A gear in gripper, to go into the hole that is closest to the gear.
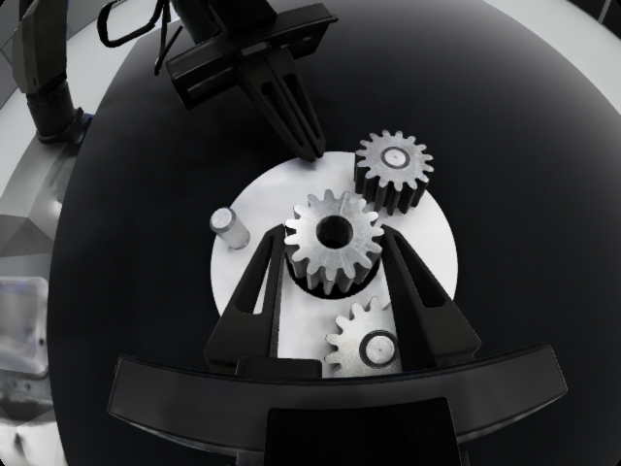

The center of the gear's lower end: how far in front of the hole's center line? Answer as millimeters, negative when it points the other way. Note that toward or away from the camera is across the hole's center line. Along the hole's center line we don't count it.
2.3

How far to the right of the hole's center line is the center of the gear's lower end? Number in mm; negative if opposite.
-0.9

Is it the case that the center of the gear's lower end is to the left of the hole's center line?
Yes

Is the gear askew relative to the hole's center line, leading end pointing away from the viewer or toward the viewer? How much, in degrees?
0°

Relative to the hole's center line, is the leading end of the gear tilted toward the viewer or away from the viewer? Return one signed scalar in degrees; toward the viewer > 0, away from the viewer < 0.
0

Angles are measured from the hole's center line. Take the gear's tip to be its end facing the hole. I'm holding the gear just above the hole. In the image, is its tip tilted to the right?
No
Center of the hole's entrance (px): (332, 251)
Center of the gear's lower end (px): (331, 253)
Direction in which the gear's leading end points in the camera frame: [0.02, 0.42, 0.91]
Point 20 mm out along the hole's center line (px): (331, 236)
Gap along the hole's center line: 3.7 mm
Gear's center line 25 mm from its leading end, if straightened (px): (329, 232)
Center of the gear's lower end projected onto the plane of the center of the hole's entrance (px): (331, 255)
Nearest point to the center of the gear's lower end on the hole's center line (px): (332, 249)
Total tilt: 5°
